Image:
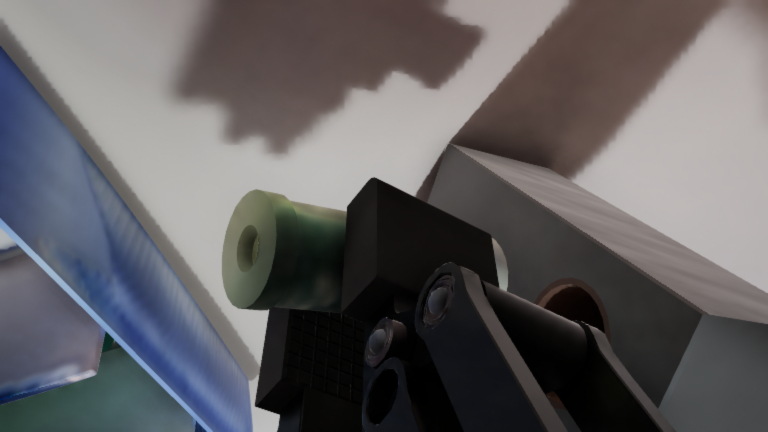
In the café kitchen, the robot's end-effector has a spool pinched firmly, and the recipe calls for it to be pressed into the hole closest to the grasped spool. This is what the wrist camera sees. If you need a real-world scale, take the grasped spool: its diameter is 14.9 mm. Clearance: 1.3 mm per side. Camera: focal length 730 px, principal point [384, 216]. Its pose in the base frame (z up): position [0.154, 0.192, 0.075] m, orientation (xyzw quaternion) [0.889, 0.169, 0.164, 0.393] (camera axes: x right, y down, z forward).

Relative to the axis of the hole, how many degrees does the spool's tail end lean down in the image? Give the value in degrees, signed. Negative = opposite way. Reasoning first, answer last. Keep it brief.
Leading end at [472, 280]
30 mm back along its center line: [305, 256]
If it were straight, that would be at [290, 251]
The difference has a component of 4.5 px down in the image
At about 7.46 px/mm, that's 4.5 / 7.46 = 0.6 mm
Its tail end leans asin(0.6 / 30) = 1° that way, so its leading end points up in the image
Final answer: +1

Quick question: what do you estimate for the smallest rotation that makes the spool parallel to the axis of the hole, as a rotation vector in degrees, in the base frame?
[0, -7, 7]

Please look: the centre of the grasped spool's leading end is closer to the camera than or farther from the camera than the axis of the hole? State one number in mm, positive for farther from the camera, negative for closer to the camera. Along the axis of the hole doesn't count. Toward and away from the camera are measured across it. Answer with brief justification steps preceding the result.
Leading end at [472, 280], hole at [563, 342]
Gap along the axis ≈ 11.7 mm
Pushed straight in, it lands at [533, 290]
Its miss has a component of 35.9 px farther from the camera
Scale that way ≈ 4.13 px/mm
Offset = 35.9 / 4.13 = 8.7 mm
Final answer: +8.7

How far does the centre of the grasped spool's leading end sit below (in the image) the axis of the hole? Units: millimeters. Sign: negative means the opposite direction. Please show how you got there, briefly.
Leading end at [472, 280], hole at [563, 342]
Gap along the axis ≈ 11.7 mm
Pushed straight in, it lands at [533, 290]
Its miss has a component of 47.3 px up in the image
Scale that way ≈ 6.45 px/mm
Offset = 47.3 / 6.45 = 7.3 mm
Final answer: -7.3

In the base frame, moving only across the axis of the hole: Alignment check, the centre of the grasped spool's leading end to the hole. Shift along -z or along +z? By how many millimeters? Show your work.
Move down in the image ≈ 7.3 mm, along [0.00, -0.62, 0.79]
Move farther from the camera ≈ -8.7 mm, along [0.00, -0.79, -0.62]
z: 7.3 × 0.79 + -8.7 × -0.62 = 11.2 mm
Final answer: 11.2 mm +z

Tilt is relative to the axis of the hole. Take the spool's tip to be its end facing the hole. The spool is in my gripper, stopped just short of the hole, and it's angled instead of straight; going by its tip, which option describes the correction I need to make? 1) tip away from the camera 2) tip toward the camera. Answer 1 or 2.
2

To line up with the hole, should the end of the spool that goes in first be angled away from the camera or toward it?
toward

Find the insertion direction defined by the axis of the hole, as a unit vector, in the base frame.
[1.00, 0.00, 0.00]
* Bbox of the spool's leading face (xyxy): [441, 232, 508, 329]
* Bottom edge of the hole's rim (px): [556, 401]
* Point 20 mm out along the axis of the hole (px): [450, 328]
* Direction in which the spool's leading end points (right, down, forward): [0.80, 0.15, 0.58]
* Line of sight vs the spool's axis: 47°
